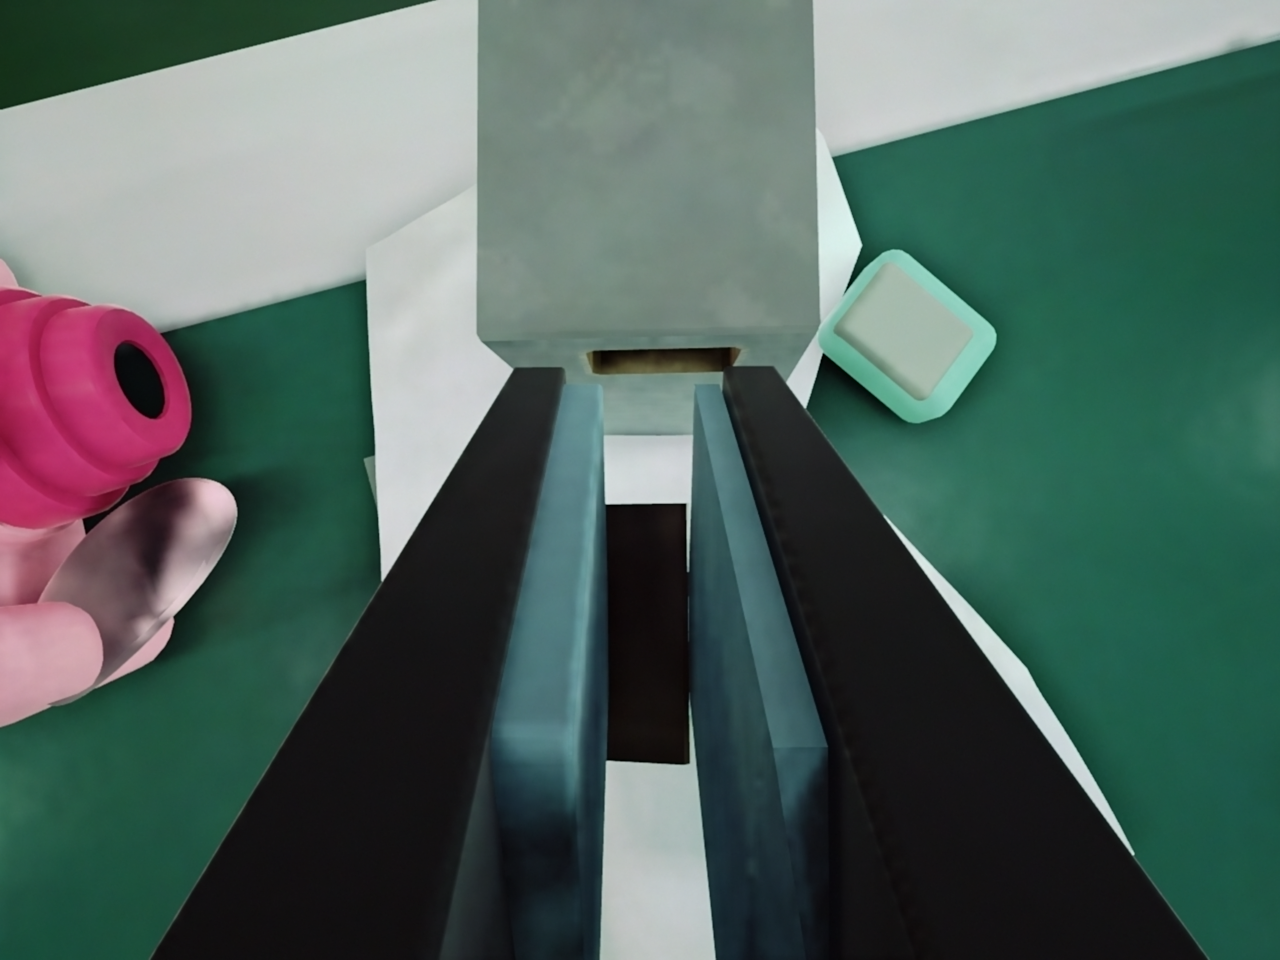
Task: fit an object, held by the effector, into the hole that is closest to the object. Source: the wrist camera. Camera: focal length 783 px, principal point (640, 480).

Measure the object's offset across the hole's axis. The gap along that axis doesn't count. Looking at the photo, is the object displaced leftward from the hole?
Yes
